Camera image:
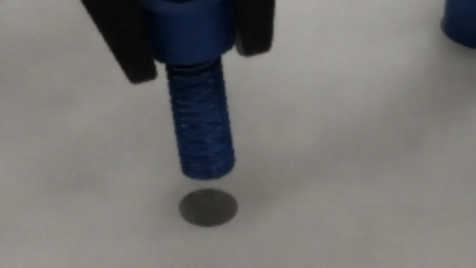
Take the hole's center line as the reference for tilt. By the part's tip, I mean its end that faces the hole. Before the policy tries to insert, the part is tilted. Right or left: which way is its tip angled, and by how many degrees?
Right, 6 degrees
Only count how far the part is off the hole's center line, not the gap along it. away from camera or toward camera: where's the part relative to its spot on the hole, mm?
toward camera, 1.8 mm
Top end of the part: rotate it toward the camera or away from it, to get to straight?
Toward
